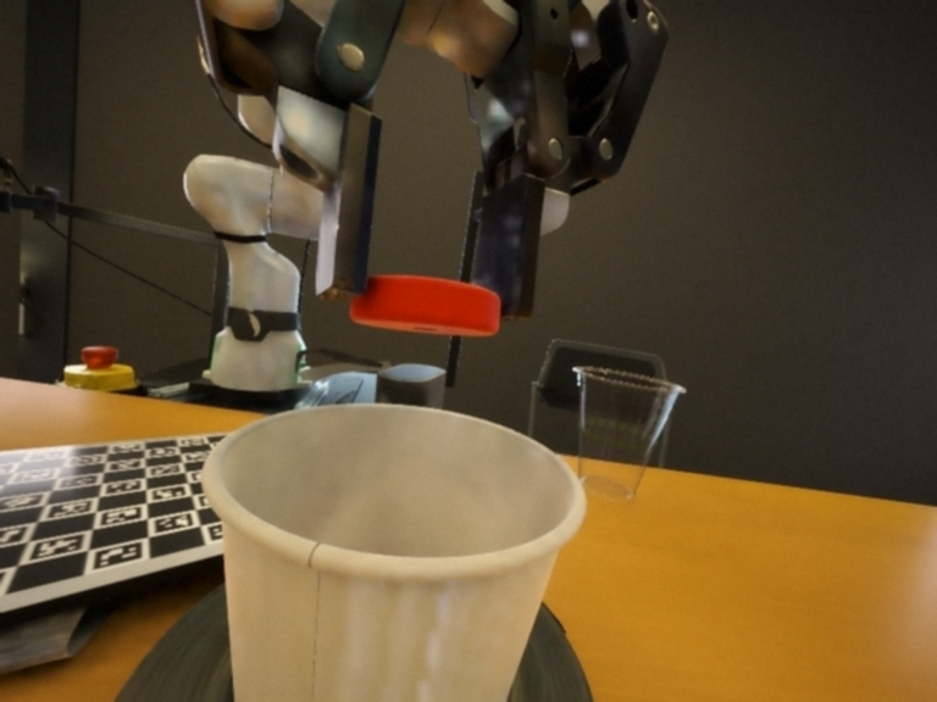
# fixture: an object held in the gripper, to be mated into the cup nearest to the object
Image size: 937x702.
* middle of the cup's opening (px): (410, 452)
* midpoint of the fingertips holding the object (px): (426, 311)
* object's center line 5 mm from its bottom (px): (426, 309)
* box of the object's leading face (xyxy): [349, 319, 497, 336]
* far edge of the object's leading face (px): (425, 332)
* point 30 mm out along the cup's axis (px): (426, 340)
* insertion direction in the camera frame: [-0.15, 0.98, 0.11]
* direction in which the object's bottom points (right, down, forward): [-0.09, 1.00, -0.01]
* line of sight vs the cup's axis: 68.0°
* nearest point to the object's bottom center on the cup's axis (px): (427, 329)
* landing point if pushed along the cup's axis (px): (408, 451)

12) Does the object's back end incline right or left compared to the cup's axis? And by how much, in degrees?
2.8° left

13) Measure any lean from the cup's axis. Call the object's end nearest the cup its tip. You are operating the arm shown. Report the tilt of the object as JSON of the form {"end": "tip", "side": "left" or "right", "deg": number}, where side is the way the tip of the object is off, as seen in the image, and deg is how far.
{"end": "tip", "side": "right", "deg": 2.8}

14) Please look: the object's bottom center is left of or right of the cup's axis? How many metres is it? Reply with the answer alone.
0.001 m left

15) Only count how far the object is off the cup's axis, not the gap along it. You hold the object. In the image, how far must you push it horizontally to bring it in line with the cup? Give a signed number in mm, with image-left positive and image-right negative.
-1 mm

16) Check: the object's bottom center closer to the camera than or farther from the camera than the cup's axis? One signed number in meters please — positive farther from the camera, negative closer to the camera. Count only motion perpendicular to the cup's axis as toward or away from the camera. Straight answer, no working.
0.000

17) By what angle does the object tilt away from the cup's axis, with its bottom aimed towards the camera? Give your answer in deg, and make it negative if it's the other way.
7.3

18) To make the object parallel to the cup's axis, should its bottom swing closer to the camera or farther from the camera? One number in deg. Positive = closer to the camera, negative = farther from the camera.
-7.3
